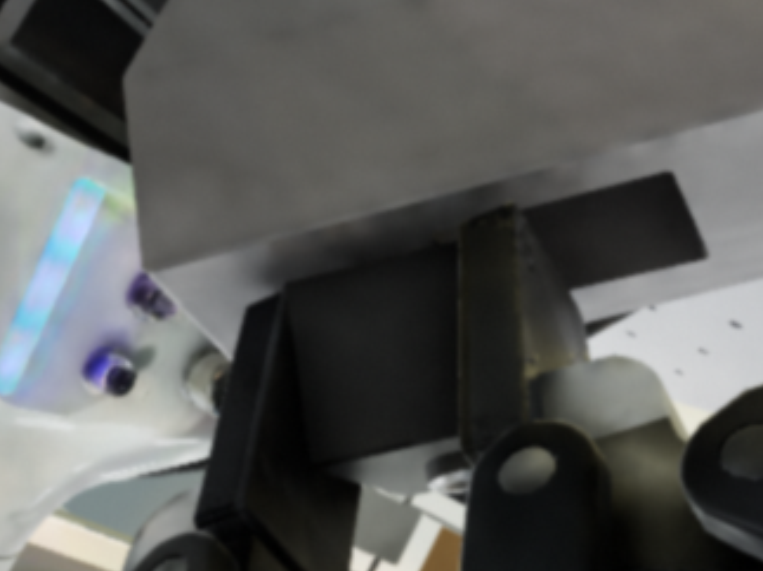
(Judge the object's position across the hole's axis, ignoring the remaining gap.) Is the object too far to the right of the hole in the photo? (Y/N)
N
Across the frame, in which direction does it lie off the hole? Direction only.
left
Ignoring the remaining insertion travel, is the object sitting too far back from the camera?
No.
